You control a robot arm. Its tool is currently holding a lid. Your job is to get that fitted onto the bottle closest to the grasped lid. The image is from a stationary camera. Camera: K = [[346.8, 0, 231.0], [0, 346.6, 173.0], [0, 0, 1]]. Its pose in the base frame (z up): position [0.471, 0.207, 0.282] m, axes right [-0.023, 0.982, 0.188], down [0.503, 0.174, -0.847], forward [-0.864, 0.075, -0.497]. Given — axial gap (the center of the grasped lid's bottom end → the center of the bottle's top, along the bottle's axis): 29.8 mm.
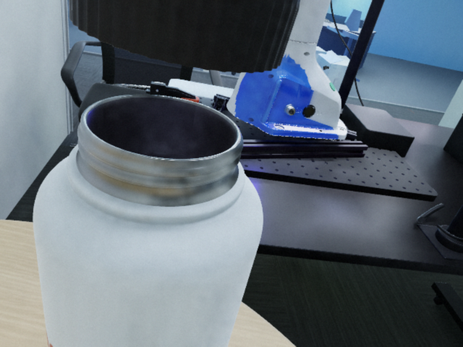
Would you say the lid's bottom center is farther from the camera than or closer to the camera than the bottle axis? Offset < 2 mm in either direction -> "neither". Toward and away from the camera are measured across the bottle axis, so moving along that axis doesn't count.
Farther
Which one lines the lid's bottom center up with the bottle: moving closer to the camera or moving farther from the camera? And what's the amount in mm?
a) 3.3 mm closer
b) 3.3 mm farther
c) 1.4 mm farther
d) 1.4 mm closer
a
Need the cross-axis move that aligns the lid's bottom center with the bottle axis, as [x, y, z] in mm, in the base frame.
[3.6, -2.0, 0.0]
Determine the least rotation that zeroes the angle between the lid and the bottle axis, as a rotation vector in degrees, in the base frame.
[2, -1, 0]
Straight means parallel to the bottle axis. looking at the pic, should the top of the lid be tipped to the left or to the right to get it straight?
left
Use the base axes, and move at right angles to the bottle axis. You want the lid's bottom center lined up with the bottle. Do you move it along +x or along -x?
+x
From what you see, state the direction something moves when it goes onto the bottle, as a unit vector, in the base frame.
[0.00, 0.00, -1.00]
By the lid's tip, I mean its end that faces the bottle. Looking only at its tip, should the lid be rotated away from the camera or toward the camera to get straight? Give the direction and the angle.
Toward the camera, 2°
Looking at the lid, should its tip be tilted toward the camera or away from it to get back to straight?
toward
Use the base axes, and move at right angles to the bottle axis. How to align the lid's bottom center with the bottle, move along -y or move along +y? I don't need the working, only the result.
-y
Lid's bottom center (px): [182, 36]
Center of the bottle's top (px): [165, 121]
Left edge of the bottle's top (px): [81, 110]
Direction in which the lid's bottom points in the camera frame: [-0.23, 0.83, 0.51]
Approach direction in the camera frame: [-0.19, 0.85, 0.50]
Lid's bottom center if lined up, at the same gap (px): [174, 37]
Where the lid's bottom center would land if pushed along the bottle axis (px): [172, 119]
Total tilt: 3 deg
